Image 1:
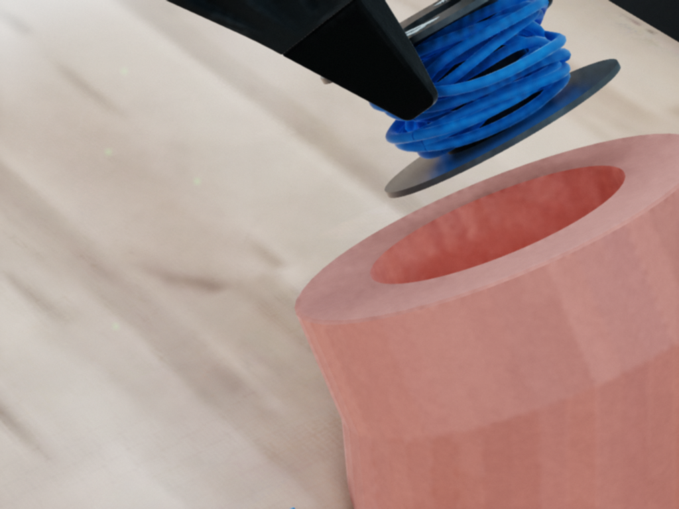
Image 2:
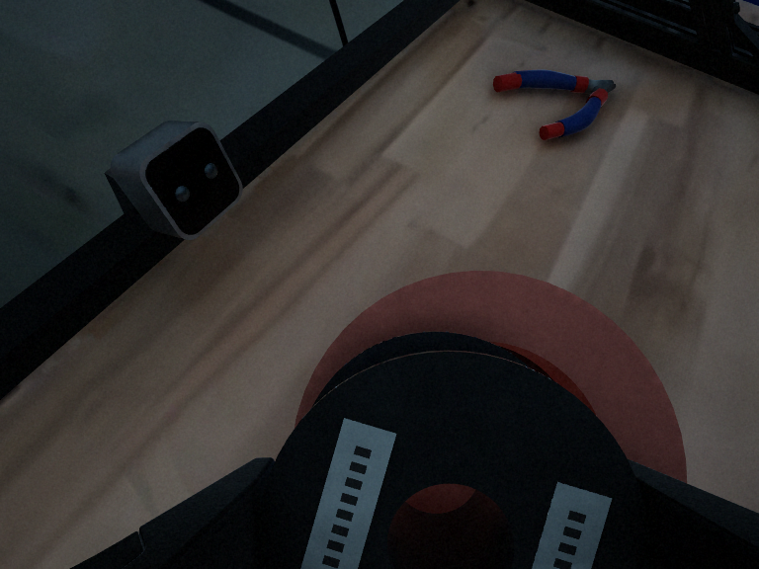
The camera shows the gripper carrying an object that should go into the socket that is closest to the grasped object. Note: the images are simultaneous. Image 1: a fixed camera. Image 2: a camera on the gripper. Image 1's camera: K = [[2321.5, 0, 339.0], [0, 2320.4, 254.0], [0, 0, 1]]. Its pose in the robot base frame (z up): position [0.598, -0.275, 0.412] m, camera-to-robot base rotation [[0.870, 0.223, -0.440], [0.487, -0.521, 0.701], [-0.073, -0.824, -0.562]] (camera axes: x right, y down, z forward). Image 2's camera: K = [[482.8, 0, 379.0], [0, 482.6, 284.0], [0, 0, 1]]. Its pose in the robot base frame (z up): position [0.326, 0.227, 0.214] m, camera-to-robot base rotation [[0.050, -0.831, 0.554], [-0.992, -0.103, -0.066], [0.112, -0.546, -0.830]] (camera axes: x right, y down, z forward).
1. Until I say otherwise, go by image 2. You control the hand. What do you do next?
Swing the object's rear end 8° toward the top of the picture, pivoting on its leading end. Move the object 15.7 mm right and 3.2 mm toward the bottom of the picture. Then push it straight in.
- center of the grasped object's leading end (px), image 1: (503, 130)
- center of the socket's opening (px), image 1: (496, 223)
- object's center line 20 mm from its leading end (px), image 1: (466, 65)
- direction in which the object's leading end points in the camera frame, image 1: [0.49, 0.86, 0.14]
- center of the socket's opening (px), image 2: (484, 464)
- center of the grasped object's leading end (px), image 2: (435, 468)
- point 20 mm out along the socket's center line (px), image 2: (497, 482)
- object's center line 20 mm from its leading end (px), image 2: (442, 504)
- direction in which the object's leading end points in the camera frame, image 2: [0.04, -0.01, 1.00]
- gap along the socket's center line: 20.2 mm
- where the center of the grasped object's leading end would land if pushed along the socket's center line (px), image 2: (431, 452)
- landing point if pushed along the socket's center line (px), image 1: (530, 198)
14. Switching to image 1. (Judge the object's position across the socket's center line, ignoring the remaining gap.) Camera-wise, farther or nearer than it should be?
Farther
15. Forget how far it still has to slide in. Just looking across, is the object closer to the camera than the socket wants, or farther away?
farther away
